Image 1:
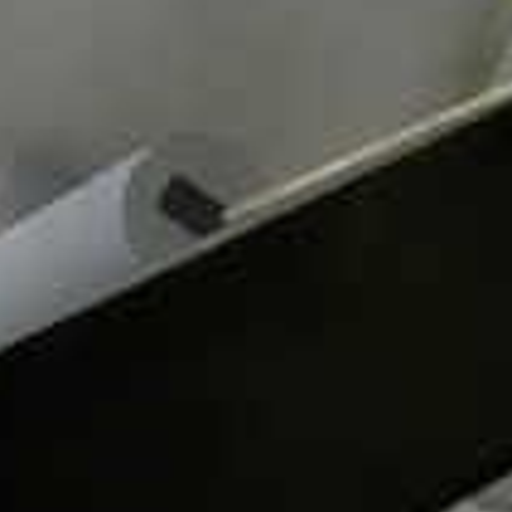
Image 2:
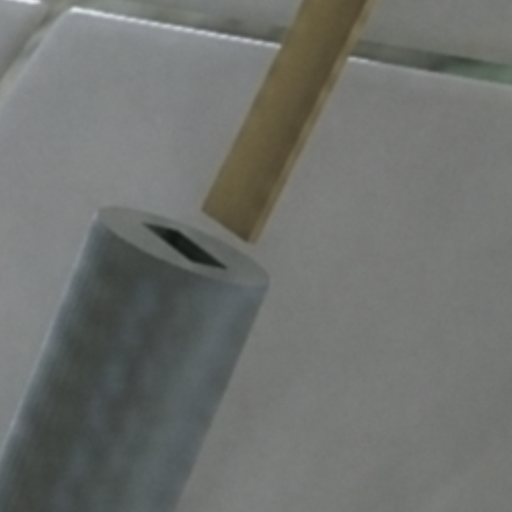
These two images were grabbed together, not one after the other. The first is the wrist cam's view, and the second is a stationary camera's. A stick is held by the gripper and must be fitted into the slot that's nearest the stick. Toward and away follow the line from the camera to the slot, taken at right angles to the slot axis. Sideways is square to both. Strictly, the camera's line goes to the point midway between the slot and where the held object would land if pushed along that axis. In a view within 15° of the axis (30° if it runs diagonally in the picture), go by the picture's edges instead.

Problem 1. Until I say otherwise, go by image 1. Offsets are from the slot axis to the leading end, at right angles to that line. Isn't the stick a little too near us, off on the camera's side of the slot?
No

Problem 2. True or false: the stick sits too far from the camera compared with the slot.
True
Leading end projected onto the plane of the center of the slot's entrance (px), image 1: (236,234)
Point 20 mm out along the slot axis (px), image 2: (279,12)
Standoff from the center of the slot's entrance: 3.3 mm
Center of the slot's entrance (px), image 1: (200,214)
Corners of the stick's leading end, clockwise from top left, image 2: (198,209), (209,210), (257,244), (246,243)
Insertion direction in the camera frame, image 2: [-0.39, 0.89, 0.23]
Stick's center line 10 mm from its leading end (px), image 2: (283,113)

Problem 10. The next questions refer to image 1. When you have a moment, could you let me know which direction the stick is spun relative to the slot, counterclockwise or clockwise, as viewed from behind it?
Counterclockwise
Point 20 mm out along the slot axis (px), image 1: (297,163)
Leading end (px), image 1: (252,226)
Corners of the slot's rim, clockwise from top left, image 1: (174,171), (247,221), (227,257), (153,207)
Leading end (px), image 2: (227,226)
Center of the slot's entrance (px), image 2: (184,245)
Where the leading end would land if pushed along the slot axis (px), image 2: (212,265)
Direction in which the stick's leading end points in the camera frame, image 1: [-0.62, 0.30, 0.72]

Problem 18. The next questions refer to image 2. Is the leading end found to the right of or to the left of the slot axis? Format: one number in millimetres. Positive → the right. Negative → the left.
2.6

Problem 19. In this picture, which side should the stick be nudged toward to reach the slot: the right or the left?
It should be nudged toward the left.

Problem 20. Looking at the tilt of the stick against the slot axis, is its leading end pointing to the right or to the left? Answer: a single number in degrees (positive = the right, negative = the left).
-4

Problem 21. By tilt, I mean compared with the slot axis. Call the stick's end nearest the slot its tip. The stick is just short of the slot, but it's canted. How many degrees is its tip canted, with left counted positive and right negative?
+4°
